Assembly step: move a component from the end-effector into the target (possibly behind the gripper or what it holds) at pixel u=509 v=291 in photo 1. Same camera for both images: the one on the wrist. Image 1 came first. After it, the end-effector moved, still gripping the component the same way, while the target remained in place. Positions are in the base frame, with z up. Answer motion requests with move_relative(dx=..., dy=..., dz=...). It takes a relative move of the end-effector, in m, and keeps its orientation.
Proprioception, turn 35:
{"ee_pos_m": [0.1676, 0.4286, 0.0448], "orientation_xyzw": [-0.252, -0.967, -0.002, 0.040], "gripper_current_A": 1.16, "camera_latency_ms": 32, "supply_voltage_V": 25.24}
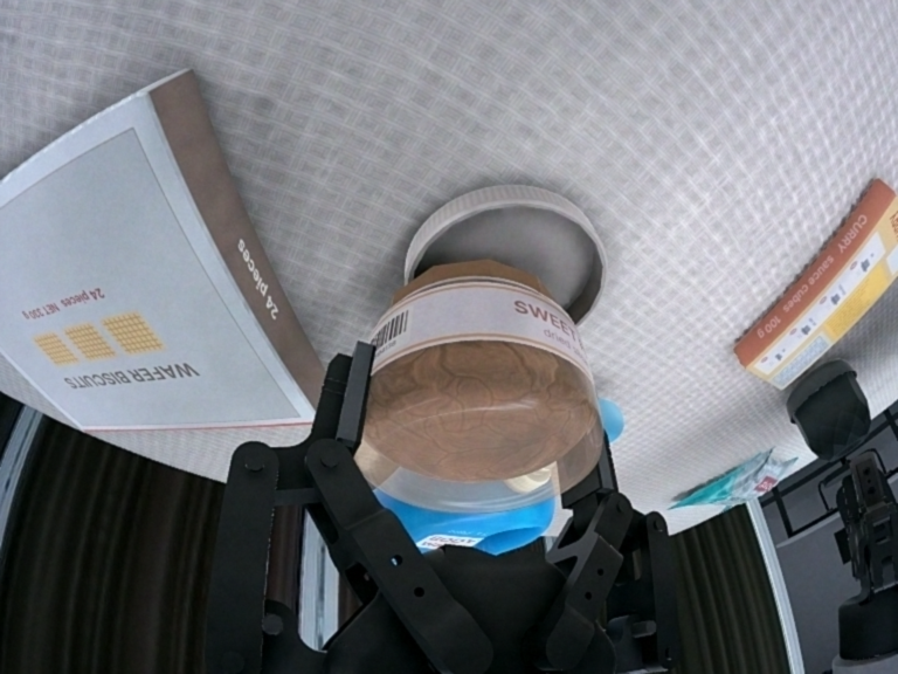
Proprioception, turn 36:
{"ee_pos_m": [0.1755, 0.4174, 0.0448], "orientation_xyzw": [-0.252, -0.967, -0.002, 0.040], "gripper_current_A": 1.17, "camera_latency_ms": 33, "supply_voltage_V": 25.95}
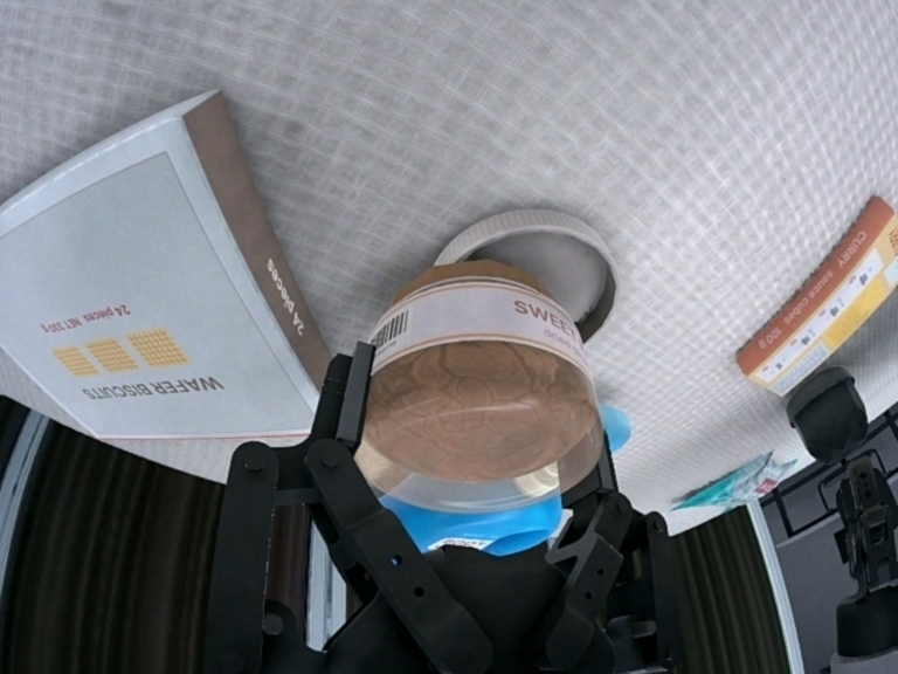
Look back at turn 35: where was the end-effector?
[0.1676, 0.4286, 0.0448]
